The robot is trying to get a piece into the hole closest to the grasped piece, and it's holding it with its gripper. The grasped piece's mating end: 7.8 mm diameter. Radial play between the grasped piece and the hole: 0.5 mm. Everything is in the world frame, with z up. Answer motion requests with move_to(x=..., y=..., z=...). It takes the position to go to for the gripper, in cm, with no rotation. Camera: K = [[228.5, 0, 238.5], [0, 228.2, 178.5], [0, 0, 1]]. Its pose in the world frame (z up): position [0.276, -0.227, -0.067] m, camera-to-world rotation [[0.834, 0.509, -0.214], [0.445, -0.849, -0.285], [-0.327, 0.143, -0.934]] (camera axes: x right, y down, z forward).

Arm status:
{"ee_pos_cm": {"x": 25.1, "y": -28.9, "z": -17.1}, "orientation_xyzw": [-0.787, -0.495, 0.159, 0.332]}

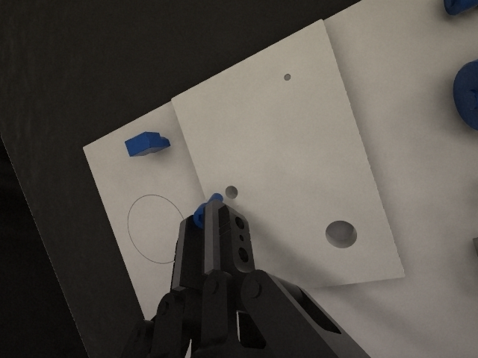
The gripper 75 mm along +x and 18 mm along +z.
move_to(x=32.6, y=-28.9, z=-15.3)

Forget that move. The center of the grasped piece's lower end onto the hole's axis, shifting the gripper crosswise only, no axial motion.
move_to(x=25.4, y=-28.5, z=-17.1)
